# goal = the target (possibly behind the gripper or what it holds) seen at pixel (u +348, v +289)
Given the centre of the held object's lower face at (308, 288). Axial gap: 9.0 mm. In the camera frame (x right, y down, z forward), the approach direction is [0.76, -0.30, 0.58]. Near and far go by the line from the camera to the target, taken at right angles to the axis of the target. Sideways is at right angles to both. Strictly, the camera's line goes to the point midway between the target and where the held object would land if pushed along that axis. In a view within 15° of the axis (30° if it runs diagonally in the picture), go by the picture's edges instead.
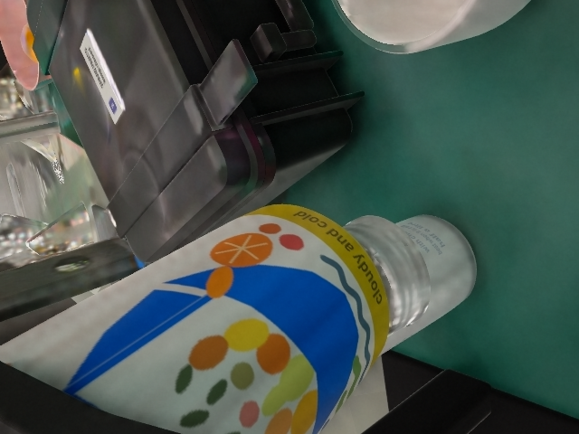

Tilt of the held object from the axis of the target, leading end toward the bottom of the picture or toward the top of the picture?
Up
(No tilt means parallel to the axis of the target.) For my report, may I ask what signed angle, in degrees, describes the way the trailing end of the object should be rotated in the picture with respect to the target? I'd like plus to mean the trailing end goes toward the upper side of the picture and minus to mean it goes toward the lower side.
+9.2°
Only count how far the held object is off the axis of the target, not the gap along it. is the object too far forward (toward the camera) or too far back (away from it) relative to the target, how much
too far back, 8 mm
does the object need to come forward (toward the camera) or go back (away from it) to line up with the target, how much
forward, 8 mm
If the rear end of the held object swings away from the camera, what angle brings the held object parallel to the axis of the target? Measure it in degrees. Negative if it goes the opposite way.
12.0
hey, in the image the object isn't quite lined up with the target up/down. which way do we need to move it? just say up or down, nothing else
down
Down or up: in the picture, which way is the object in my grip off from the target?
up
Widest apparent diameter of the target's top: 117 px
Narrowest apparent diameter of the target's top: 71 px
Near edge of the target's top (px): (383, 272)
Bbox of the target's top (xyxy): [309, 234, 394, 343]
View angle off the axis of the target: 52.0°
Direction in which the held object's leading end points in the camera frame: [0.56, -0.35, 0.75]
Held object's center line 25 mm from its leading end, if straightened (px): (249, 318)
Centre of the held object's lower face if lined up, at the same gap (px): (329, 299)
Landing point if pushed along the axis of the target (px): (327, 278)
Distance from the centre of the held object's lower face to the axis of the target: 0.010 m
